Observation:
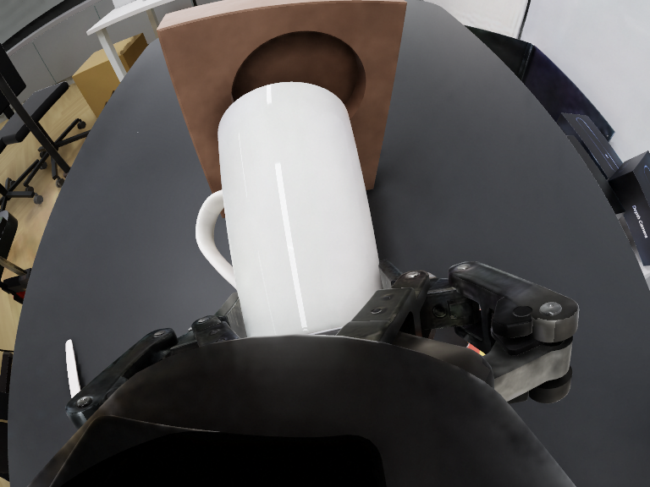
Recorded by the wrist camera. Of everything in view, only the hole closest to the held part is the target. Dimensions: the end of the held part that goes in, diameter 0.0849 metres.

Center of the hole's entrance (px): (300,94)
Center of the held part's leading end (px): (284,130)
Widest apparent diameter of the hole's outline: 137 px
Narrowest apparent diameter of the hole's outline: 111 px
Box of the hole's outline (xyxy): [231, 31, 365, 145]
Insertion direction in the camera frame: [-0.25, -0.83, 0.50]
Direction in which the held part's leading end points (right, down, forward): [-0.18, -0.92, 0.34]
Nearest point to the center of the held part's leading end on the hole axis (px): (303,100)
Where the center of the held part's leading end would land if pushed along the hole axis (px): (282,123)
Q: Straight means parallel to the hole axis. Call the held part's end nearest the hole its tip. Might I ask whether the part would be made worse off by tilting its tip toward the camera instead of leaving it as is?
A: Yes
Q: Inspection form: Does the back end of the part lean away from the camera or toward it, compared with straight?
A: The back end leans 10° away from the camera.
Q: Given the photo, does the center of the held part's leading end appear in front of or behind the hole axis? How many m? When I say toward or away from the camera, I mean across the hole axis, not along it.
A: 0.018 m behind
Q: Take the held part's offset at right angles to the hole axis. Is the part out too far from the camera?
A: Yes
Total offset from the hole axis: 0.025 m
